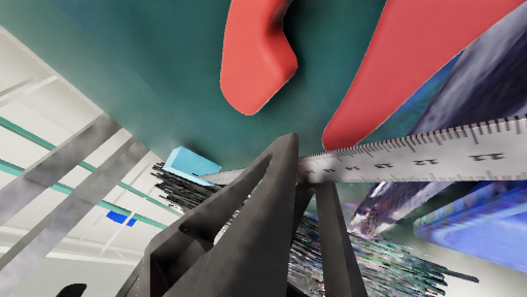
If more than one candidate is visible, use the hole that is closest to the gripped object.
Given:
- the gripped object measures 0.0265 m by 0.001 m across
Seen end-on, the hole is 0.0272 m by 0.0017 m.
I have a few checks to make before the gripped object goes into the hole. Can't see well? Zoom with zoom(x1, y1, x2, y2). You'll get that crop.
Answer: zoom(150, 130, 270, 250)
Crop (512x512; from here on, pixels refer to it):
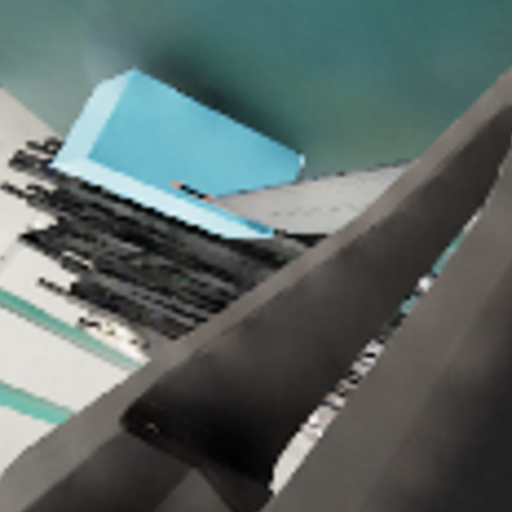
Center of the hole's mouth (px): [213, 201]
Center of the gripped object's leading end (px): [244, 215]
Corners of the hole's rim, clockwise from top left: [180, 183], [246, 212], [244, 217], [178, 188]
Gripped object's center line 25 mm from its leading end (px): [270, 213]
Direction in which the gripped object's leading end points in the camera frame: [-0.57, 0.18, 0.80]
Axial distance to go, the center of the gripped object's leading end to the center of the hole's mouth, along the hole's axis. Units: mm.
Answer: Can't tell exactly at this size: probably 36 to 65 mm. A closer look would settle it.
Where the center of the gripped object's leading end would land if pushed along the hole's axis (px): [191, 216]
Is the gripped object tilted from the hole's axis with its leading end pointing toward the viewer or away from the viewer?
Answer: Away
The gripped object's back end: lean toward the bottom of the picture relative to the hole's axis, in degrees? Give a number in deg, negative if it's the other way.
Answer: -1
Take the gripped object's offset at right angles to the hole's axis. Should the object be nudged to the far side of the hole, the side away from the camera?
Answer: Yes
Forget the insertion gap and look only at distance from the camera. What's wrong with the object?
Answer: Too close to the camera.
